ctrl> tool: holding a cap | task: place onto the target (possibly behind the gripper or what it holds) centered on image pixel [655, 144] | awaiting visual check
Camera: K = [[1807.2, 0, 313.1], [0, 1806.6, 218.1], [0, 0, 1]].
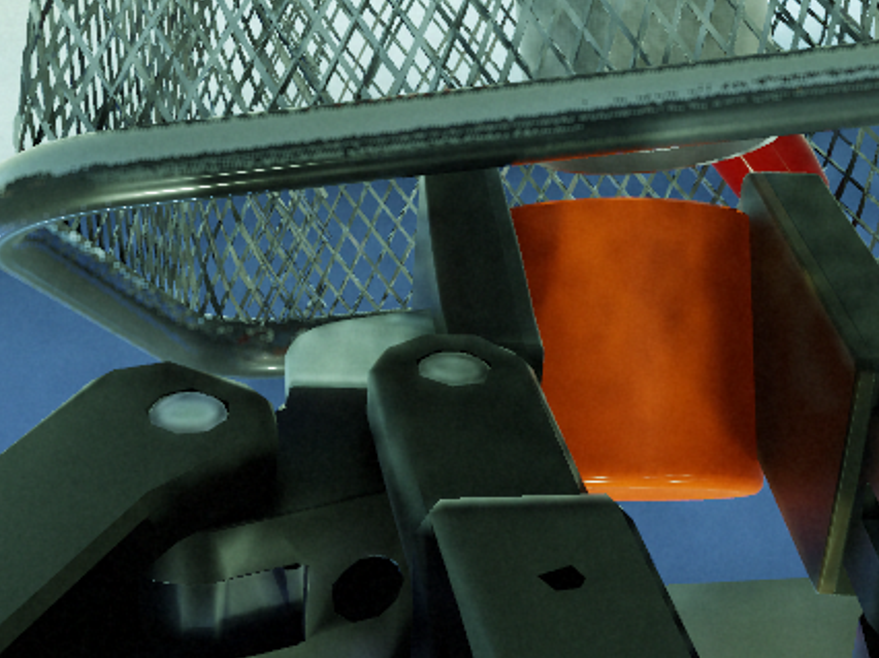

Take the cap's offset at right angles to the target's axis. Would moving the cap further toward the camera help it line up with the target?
Yes

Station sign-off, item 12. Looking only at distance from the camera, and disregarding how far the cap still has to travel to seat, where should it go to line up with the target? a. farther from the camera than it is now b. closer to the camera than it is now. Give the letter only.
b

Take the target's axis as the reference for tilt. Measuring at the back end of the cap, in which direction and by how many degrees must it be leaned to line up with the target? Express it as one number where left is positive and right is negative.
-5°

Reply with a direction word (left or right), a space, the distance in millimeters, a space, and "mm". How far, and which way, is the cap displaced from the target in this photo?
left 5.1 mm
